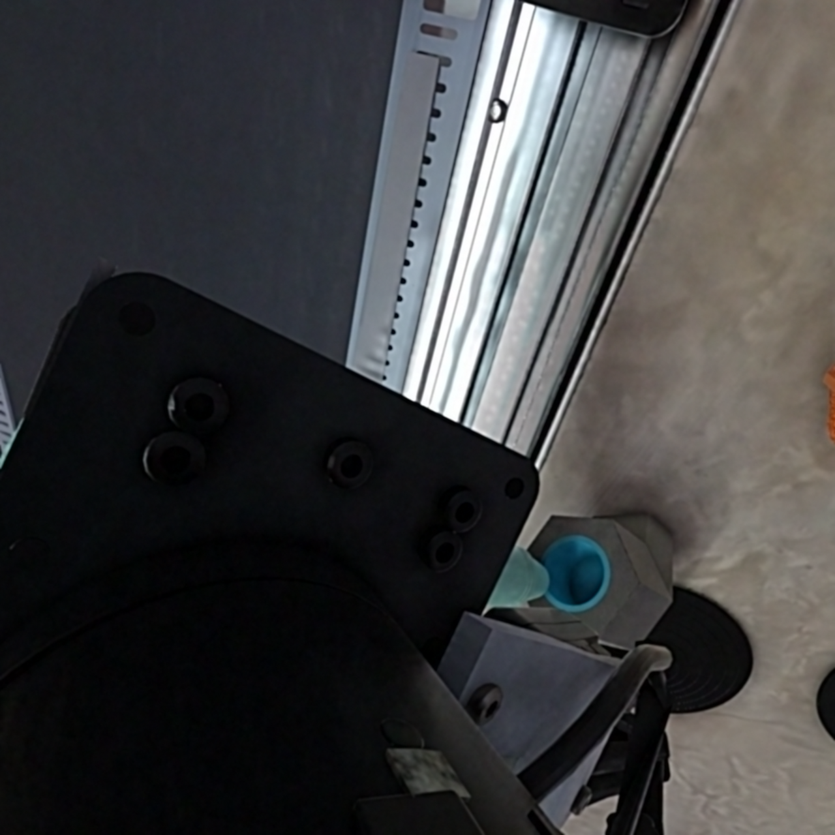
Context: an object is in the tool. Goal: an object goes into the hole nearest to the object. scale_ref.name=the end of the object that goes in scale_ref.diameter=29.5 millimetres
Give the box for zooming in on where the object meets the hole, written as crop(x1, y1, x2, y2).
crop(400, 440, 630, 670)
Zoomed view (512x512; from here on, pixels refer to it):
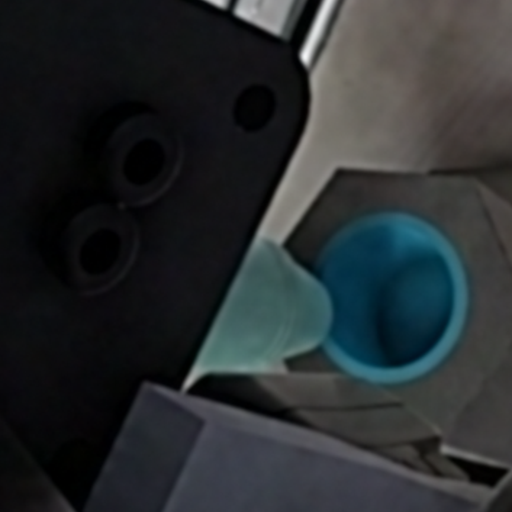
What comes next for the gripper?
Tilt the object's tail end 5 degrees up in the image and 2 degrees farther from the camera, pivoting on its leading end. Move the object 11 mm up in the image and 17 mm closer to the camera. Then slide it straight in.
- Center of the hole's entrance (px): (384, 295)
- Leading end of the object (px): (300, 312)
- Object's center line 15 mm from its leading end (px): (268, 306)
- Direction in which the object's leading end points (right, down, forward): [0.62, 0.30, 0.73]
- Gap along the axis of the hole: 1 mm
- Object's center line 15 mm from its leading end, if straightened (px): (269, 299)
